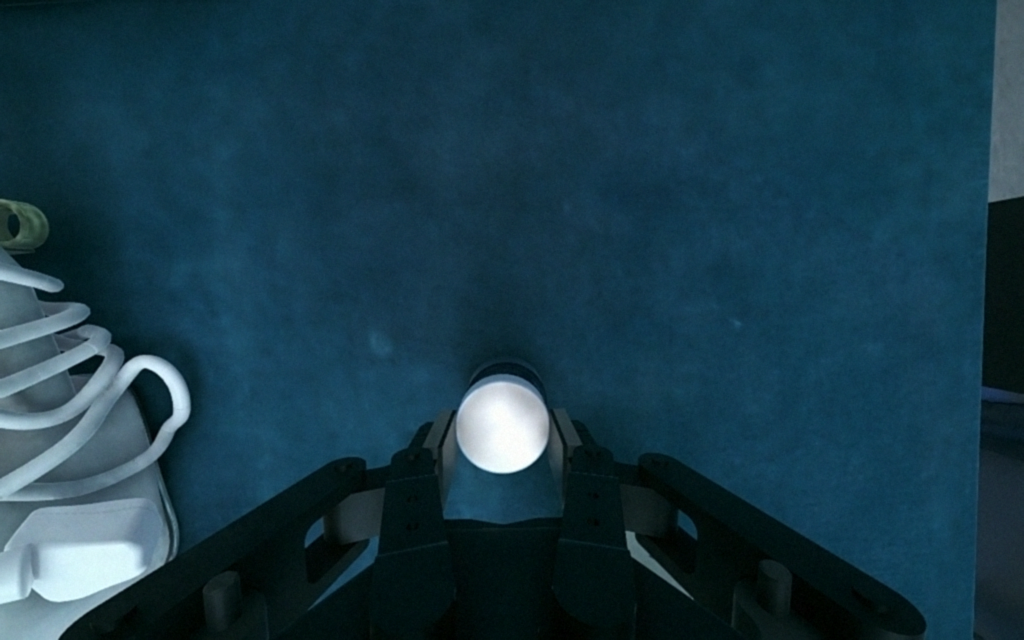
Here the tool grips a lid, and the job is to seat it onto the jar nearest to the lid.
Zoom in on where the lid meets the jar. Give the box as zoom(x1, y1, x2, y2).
zoom(430, 340, 580, 490)
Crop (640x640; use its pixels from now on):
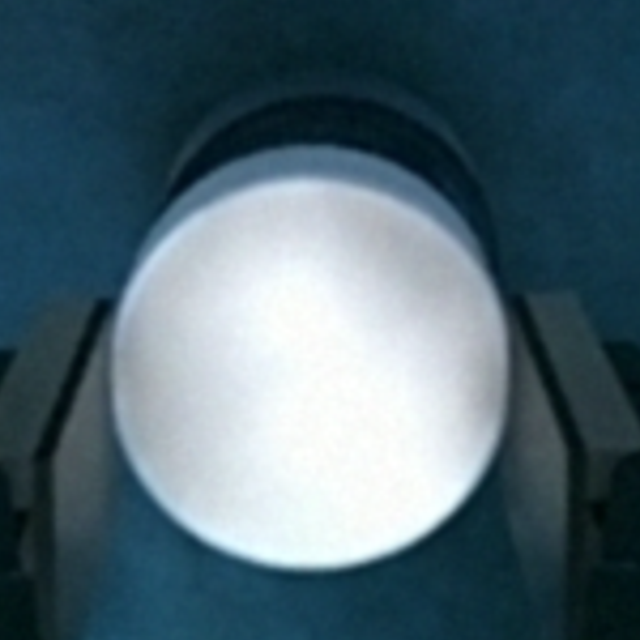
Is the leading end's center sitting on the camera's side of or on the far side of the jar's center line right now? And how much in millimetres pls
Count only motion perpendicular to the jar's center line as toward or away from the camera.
0.3 mm to the far side
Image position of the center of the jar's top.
(327, 299)
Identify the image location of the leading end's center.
(311, 331)
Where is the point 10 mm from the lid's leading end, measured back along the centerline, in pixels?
(311, 367)
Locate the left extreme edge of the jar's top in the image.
(164, 308)
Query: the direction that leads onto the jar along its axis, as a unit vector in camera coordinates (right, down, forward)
[-0.04, -0.08, 1.00]
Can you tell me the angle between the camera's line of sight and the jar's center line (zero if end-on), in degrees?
19.0
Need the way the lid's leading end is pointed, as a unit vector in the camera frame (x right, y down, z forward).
[-0.02, -0.08, 1.00]
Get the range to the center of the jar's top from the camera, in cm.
17.5 cm
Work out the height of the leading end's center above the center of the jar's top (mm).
8.9
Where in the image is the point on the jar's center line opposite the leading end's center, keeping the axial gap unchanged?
(329, 328)
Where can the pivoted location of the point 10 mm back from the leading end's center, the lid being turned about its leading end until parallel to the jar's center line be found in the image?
(312, 367)
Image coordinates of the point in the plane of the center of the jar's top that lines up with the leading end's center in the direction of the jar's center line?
(310, 303)
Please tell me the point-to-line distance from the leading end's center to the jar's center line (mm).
2.0
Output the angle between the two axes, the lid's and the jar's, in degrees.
0.7
